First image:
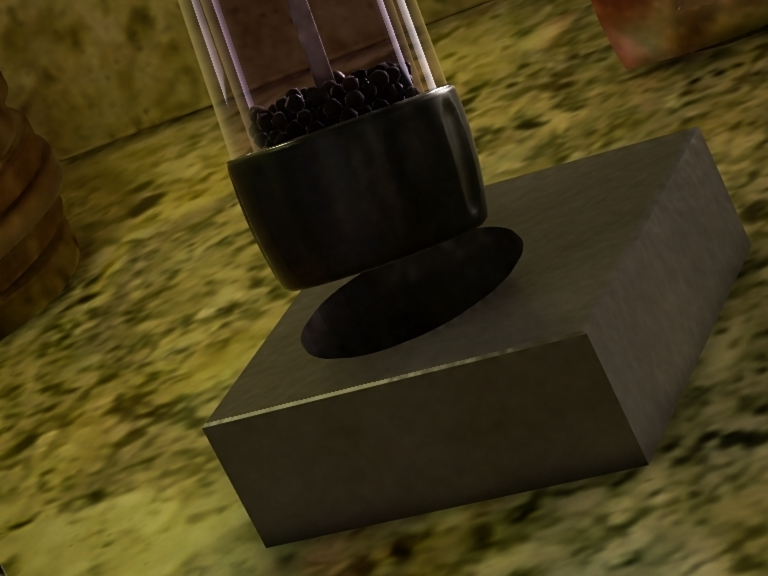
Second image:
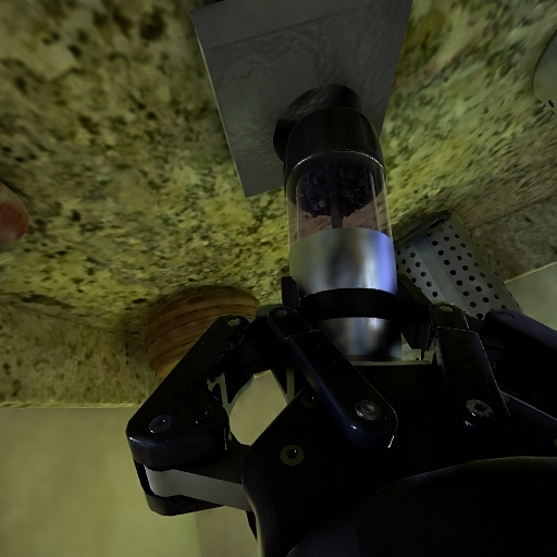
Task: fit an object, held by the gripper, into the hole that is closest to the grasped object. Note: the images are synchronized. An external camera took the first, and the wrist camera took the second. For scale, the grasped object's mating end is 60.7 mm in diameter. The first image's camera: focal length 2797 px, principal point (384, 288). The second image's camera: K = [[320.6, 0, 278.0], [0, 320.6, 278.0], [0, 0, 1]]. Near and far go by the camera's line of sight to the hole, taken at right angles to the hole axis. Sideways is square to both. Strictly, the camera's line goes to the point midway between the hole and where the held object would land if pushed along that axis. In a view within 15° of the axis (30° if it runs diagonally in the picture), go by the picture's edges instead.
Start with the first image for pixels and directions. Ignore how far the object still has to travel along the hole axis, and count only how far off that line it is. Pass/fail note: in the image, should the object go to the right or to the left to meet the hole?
To the right
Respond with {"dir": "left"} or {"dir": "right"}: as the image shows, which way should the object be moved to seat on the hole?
{"dir": "right"}
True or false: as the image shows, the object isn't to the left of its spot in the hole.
False
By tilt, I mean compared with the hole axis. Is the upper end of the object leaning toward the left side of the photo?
No
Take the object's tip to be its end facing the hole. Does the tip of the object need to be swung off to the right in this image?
Yes.
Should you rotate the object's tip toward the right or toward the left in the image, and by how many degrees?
Toward the right, 7°
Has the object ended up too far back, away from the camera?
No
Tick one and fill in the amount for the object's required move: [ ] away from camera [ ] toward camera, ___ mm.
Away from camera, 3.1 mm
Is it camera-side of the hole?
Yes.
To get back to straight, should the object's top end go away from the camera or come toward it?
Toward
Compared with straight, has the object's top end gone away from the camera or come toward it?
Away
